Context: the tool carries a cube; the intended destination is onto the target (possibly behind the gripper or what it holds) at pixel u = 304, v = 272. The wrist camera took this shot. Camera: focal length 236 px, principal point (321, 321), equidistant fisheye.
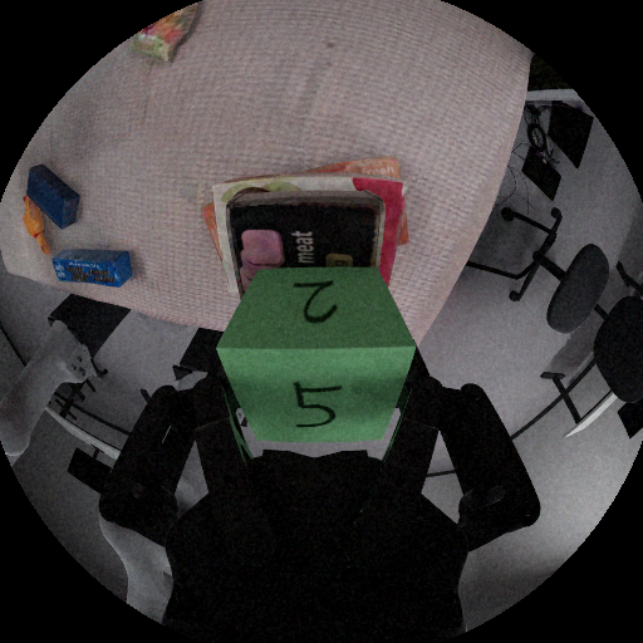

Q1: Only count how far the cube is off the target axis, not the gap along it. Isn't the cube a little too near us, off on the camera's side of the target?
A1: No
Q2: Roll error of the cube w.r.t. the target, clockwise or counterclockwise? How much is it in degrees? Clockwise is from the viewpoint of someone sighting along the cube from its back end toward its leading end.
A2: Counterclockwise, 1 deg
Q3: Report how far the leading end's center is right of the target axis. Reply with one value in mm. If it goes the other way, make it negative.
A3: 11.0
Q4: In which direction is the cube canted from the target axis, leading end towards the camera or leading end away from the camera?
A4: Away
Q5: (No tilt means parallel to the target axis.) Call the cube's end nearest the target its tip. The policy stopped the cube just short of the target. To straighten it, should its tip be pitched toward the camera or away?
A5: Its tip should be pitched toward the camera.
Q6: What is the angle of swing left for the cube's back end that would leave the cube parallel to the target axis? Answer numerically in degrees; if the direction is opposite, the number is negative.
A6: 0
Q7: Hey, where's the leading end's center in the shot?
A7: (318, 316)
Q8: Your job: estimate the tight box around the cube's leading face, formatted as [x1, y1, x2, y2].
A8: [258, 266, 377, 356]
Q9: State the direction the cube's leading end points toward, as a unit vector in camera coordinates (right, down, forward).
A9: [0.00, -0.58, 0.82]
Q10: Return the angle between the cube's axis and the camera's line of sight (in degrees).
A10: 34 deg
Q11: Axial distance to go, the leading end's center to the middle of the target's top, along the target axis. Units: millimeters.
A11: 6.3 mm
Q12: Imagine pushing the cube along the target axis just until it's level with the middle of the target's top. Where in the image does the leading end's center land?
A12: (318, 311)
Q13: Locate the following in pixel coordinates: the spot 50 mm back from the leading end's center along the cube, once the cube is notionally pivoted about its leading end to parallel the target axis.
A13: (316, 379)
